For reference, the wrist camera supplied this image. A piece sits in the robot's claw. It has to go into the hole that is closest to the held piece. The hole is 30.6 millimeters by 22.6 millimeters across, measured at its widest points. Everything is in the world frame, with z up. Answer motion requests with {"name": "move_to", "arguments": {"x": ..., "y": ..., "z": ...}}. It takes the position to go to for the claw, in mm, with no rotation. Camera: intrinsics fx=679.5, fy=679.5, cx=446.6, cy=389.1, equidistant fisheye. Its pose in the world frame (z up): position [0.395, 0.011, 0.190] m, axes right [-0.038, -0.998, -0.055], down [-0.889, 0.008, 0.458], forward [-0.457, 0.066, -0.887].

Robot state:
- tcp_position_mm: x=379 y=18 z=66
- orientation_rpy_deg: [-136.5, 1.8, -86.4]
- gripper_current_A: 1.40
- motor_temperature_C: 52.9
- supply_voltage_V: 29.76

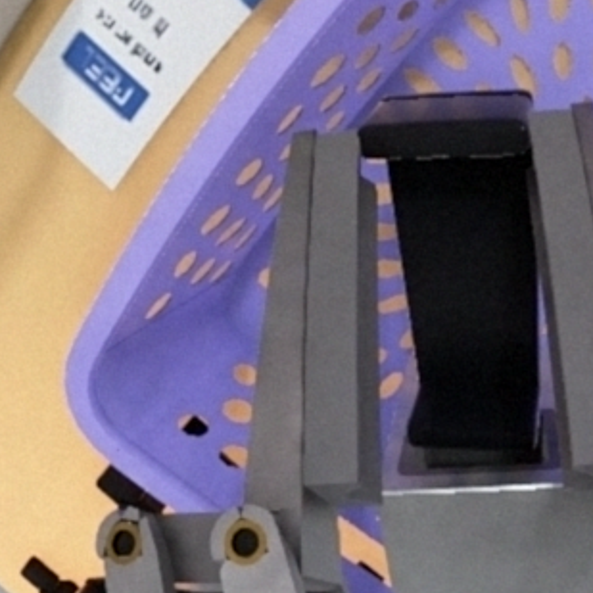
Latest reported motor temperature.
52.9 C
